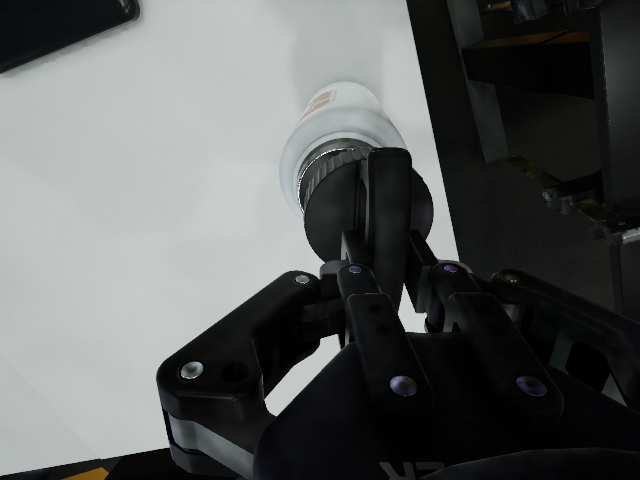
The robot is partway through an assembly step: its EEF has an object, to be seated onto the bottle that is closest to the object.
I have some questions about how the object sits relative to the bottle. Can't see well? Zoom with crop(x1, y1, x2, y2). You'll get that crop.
crop(250, 80, 490, 320)
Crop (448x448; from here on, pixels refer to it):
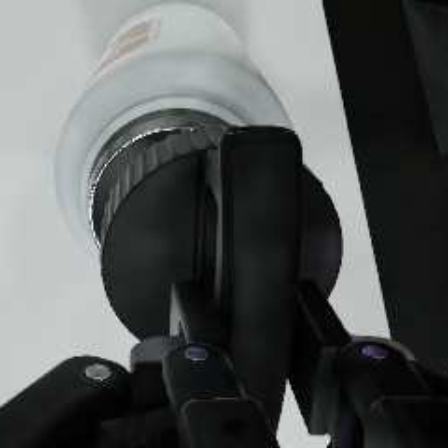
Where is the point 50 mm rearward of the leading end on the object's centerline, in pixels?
[240, 315]
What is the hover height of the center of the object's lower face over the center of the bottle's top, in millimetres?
9 mm
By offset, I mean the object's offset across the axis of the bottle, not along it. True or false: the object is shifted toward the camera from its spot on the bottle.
False
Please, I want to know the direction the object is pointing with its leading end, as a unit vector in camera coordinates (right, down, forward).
[-0.04, -0.49, 0.87]
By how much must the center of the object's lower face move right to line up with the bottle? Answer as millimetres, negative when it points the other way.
-10
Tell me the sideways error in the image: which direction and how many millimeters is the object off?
Right, 10 mm
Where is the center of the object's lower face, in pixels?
[211, 232]
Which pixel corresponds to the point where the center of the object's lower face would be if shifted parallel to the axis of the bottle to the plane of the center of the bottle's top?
[209, 222]
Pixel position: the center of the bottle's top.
[176, 214]
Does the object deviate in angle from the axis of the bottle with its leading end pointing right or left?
left
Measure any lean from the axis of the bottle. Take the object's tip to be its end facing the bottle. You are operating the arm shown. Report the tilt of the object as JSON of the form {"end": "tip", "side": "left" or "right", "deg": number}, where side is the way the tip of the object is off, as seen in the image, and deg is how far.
{"end": "tip", "side": "left", "deg": 6}
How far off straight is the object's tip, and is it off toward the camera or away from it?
2°, toward the camera
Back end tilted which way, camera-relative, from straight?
Away from the camera.
